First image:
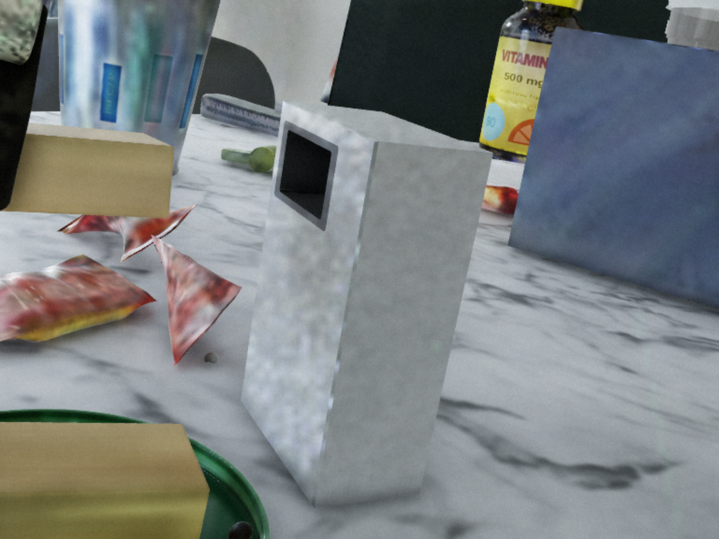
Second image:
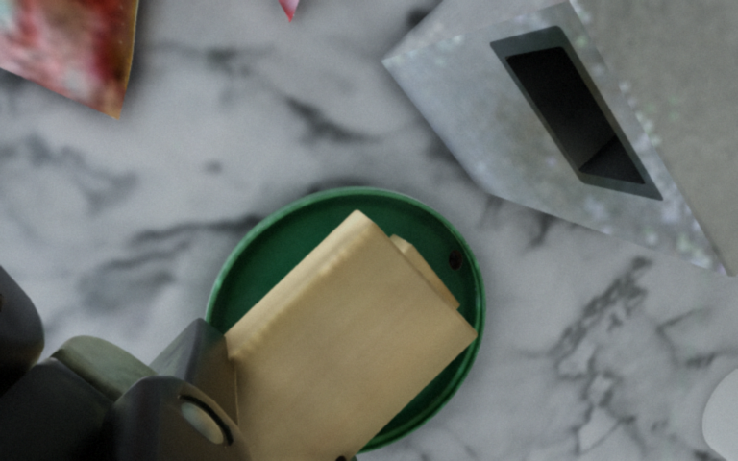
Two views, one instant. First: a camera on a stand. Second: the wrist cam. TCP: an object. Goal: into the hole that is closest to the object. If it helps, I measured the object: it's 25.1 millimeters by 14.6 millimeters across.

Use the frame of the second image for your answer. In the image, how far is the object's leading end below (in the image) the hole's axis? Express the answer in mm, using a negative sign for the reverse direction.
+0.3
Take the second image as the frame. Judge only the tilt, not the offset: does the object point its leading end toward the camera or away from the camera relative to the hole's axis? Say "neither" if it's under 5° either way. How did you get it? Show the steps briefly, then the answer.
If it were straight, the object would be seen about 88° from end-on
It's seen about 88° from end-on
Its tail end leans 88 - 88 = 0°
=> neither
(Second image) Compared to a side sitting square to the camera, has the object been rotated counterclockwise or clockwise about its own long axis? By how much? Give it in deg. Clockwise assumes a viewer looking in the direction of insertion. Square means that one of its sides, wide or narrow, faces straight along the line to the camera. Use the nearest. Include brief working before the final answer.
Across its leading end, its midline runs from (364, 214) to (462, 319)
Square to the camera, that would run from (362, 213) to (470, 325)
So it's rolled about 22° clockwise
=> 22° clockwise
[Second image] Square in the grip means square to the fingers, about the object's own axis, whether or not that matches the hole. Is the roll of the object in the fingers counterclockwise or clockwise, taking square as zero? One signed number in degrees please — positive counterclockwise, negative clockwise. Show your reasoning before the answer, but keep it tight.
Across its leading end, its midline runs from (364, 214) to (462, 319)
Square in the fingers, that would run from (364, 214) to (462, 319)
So it's rolled about 0°
=> 0
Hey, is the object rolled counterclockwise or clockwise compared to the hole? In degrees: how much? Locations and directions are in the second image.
5° counterclockwise
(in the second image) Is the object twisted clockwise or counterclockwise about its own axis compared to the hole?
Counterclockwise
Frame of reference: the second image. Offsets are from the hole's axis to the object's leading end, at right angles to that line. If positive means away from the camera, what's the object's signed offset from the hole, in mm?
+2.8 mm
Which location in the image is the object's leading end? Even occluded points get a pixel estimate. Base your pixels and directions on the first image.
(156, 173)
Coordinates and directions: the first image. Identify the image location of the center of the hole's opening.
(303, 172)
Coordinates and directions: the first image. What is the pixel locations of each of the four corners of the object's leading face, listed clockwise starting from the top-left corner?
(145, 133), (175, 146), (169, 219), (140, 197)
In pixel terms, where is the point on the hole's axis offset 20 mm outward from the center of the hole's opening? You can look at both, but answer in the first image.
(220, 166)
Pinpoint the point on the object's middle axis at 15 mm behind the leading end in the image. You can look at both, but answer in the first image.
(83, 168)
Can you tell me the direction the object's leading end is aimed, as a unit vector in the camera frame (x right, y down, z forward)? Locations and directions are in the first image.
[0.88, 0.01, 0.48]
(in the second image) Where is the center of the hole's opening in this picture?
(572, 118)
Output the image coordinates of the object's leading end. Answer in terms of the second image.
(415, 268)
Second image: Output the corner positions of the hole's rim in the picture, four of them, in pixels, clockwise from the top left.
(503, 56), (562, 45), (646, 185), (580, 172)
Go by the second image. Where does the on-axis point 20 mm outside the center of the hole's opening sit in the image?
(481, 204)
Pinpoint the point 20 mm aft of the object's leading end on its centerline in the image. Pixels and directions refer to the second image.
(326, 354)
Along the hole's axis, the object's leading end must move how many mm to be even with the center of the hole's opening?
34.4 mm
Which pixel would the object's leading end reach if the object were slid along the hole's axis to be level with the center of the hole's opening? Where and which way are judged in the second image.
(568, 125)
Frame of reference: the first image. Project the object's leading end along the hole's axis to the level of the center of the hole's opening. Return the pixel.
(304, 184)
